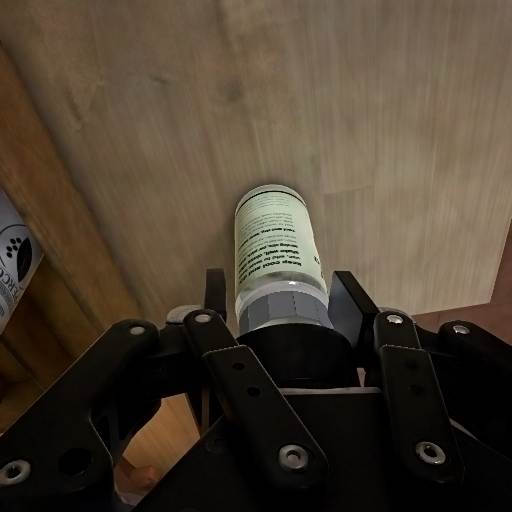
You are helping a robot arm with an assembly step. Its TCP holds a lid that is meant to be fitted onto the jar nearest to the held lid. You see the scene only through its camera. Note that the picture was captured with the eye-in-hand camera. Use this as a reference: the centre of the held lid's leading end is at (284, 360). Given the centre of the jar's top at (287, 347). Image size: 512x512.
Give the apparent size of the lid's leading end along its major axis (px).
135 px
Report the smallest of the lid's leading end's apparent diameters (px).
67 px
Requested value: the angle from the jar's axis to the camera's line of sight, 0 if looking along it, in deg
52°
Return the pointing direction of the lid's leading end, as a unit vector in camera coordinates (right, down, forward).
[-0.06, -0.73, 0.68]
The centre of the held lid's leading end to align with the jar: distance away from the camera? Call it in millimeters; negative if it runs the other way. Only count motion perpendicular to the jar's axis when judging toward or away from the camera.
27
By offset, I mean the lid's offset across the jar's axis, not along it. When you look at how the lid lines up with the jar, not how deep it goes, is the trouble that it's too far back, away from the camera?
No
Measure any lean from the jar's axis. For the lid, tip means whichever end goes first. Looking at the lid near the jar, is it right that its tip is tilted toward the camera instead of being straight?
Yes
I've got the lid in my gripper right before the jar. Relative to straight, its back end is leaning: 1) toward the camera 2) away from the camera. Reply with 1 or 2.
2
